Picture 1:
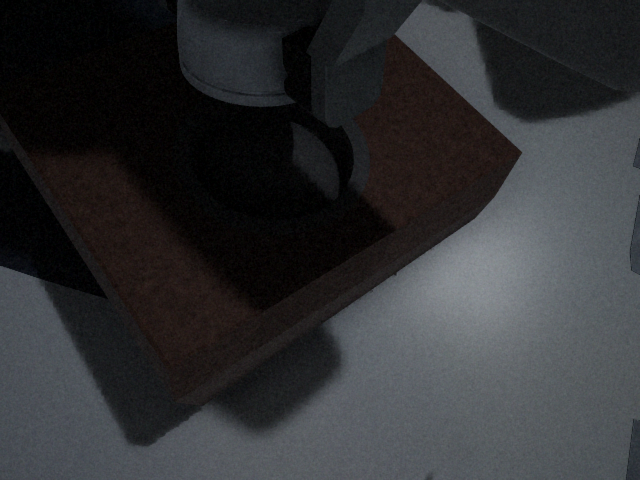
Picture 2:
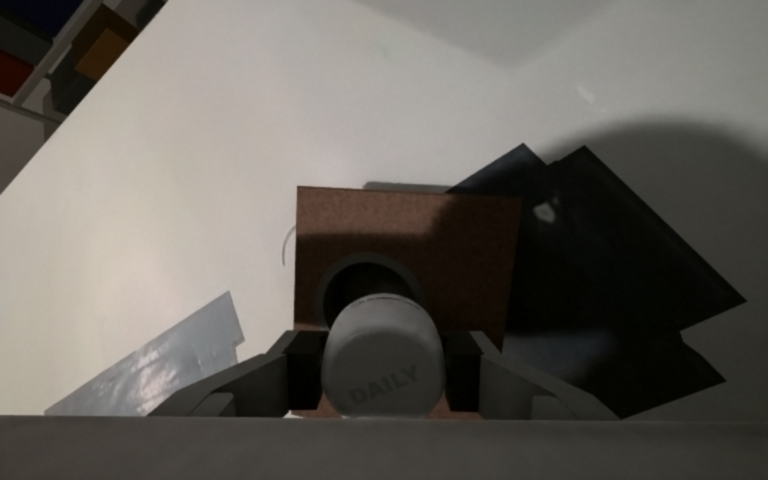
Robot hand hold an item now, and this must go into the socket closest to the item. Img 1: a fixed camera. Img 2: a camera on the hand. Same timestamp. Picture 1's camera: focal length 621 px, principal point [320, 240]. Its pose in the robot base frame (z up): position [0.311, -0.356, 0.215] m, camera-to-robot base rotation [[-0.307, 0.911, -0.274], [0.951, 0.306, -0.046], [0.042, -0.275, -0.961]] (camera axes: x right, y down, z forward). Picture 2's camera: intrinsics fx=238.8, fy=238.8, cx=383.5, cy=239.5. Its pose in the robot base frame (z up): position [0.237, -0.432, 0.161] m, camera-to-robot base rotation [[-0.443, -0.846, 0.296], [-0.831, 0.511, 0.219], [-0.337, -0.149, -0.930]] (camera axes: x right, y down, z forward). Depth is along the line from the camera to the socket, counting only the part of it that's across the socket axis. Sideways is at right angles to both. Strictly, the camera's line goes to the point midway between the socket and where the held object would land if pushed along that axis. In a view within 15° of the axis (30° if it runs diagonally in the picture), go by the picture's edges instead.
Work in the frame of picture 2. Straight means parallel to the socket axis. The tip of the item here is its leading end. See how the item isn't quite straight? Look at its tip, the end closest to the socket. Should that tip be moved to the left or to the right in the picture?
Right
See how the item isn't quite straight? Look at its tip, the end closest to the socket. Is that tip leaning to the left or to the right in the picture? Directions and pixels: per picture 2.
Left
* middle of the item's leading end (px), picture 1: [259, 62]
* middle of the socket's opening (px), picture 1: [273, 151]
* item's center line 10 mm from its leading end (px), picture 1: [259, 26]
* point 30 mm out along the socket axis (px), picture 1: [281, 70]
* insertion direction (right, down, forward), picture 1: [-0.13, 0.53, 0.84]
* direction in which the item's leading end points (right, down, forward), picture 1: [-0.07, 0.69, 0.72]
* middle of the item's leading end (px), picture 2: [383, 343]
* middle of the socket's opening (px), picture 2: [368, 310]
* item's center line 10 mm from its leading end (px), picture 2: [383, 361]
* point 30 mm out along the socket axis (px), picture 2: [346, 343]
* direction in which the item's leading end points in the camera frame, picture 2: [0.01, -0.19, 0.98]
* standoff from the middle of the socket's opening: 21.8 mm
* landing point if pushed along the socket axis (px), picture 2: [393, 318]
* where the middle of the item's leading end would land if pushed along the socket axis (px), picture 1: [255, 120]
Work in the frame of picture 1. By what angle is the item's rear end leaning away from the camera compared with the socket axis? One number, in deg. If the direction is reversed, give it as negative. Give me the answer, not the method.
11
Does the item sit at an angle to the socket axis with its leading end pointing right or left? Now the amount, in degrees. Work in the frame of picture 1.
right, 3°
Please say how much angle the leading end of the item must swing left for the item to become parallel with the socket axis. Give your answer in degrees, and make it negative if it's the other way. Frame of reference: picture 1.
3
